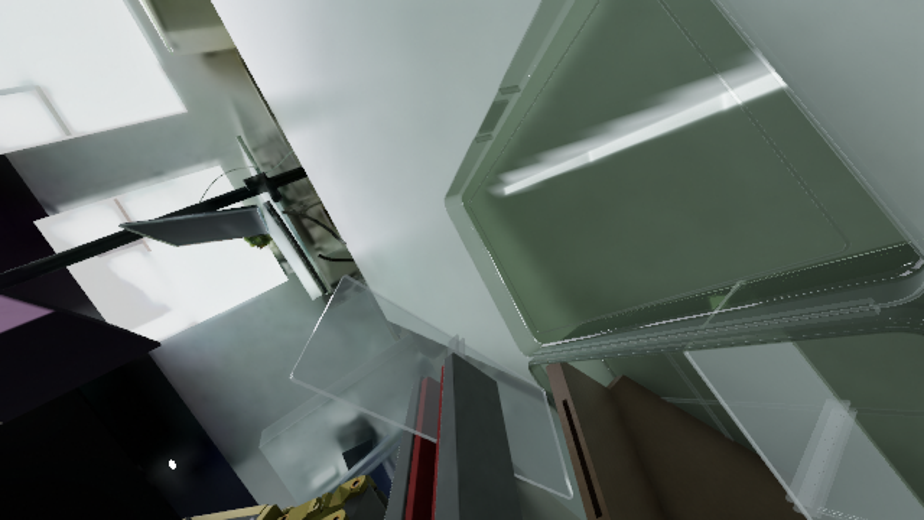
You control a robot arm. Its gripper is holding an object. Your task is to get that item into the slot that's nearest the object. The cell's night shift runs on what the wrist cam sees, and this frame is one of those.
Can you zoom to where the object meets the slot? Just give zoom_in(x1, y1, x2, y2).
zoom_in(290, 120, 690, 520)
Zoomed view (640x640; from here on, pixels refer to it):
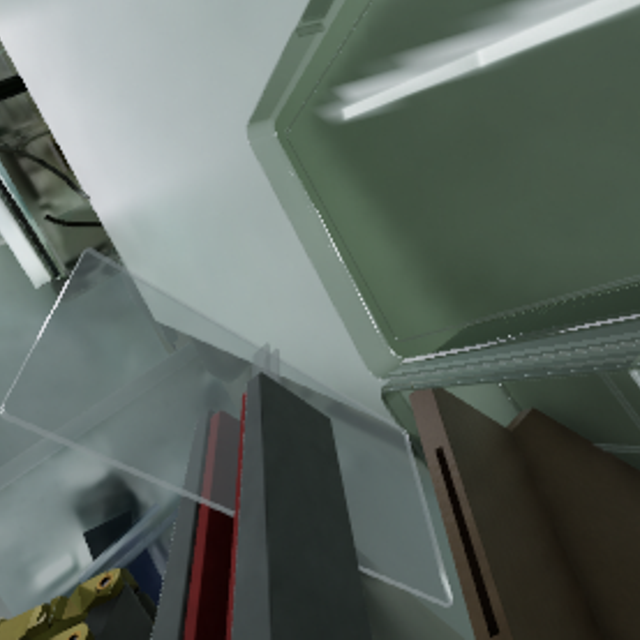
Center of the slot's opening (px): (462, 527)
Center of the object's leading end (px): (425, 506)
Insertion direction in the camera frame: [0.78, 0.53, 0.33]
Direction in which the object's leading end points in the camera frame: [0.77, 0.53, 0.34]
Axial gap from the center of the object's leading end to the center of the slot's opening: 11.9 mm
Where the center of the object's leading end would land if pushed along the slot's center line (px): (453, 521)
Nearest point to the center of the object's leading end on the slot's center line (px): (433, 513)

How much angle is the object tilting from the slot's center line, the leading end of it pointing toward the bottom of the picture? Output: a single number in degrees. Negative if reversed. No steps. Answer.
0

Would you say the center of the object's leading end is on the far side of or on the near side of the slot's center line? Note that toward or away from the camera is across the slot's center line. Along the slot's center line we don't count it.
Far side
